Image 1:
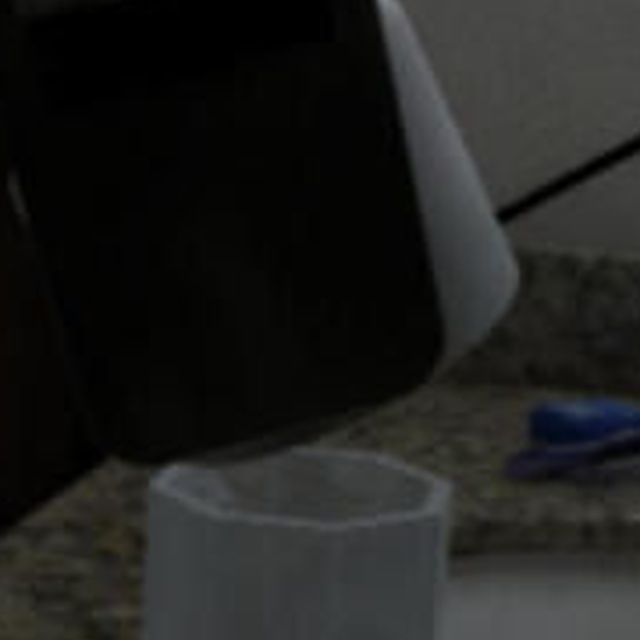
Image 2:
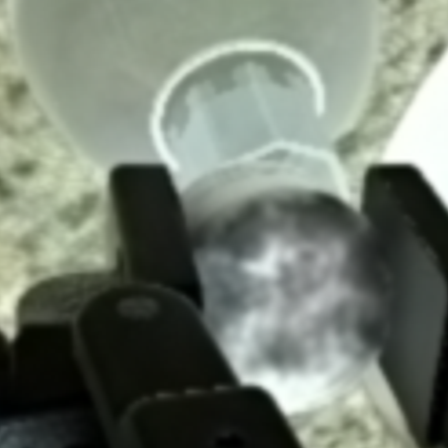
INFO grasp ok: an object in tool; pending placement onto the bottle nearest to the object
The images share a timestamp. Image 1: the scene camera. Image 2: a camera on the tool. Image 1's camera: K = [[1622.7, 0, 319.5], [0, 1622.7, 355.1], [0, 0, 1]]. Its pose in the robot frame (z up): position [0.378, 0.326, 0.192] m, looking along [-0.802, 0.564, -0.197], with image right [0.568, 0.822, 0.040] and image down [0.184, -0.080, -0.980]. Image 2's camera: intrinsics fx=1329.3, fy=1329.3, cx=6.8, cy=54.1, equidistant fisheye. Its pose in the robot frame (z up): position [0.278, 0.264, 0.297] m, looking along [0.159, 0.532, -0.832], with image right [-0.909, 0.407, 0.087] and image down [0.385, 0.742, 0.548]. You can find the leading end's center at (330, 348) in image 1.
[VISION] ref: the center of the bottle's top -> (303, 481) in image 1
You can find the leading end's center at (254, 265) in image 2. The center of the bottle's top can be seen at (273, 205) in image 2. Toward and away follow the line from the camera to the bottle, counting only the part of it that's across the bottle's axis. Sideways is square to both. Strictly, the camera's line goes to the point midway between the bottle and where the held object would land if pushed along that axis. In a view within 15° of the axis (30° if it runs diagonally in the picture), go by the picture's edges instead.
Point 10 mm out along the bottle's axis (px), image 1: (308, 351)
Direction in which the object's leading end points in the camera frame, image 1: [0.43, 0.84, 0.34]
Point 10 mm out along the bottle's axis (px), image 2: (290, 252)
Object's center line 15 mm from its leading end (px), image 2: (275, 293)
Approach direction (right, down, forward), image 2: [-0.09, -0.55, 0.83]
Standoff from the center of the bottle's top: 11 mm
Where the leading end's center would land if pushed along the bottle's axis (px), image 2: (236, 211)
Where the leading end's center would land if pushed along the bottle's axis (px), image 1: (323, 502)

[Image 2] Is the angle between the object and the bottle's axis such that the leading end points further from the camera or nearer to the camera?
Further

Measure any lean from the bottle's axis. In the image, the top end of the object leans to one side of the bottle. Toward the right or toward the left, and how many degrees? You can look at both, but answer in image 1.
Toward the left, 27°

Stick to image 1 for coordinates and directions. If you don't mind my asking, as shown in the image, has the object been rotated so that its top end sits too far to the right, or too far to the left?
Its top end sits 27° too far to the left.

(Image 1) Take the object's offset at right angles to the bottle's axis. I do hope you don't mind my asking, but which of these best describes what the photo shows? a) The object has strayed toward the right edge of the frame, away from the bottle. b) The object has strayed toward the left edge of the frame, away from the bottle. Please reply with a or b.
a

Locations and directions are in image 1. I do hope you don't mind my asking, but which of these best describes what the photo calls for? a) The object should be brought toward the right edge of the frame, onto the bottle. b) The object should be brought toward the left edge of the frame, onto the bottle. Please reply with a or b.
b
